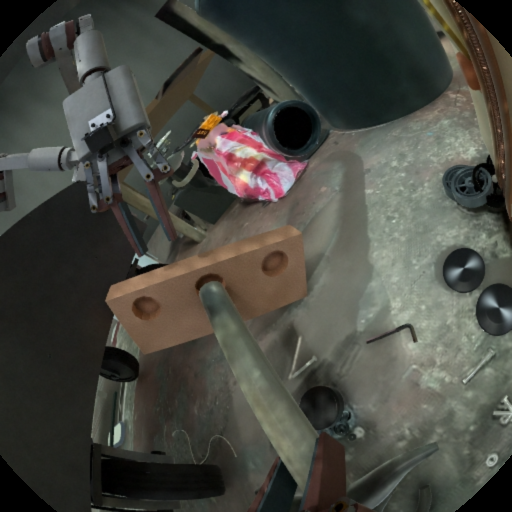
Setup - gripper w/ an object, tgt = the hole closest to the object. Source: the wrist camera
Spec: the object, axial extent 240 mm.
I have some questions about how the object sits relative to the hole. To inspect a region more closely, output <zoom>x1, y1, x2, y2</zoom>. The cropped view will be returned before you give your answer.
<zoom>160, 230, 300, 370</zoom>
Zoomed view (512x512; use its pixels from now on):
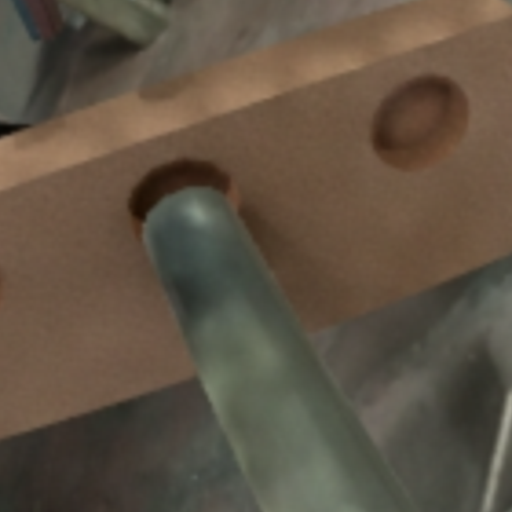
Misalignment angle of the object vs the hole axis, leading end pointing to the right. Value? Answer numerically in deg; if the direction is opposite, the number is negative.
-5
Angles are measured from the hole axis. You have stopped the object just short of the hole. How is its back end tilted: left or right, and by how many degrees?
Right, 5°
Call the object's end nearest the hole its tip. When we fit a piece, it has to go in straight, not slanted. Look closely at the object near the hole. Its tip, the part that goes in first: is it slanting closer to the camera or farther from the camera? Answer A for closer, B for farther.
A
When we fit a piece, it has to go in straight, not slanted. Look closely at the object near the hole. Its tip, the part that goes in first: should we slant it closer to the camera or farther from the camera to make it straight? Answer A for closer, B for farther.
B
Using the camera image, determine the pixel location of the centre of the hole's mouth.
(183, 208)
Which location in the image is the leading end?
(187, 221)
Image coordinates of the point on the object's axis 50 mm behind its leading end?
(247, 354)
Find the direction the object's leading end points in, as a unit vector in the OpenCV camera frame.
[-0.43, -0.55, 0.72]
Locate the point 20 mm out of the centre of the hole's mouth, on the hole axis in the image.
(195, 248)
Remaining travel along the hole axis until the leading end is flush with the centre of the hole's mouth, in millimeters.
6.3 mm
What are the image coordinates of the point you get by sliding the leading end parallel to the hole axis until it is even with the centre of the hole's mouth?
(183, 209)
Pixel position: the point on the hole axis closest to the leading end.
(187, 220)
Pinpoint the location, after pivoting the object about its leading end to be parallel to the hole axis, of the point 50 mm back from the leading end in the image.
(223, 336)
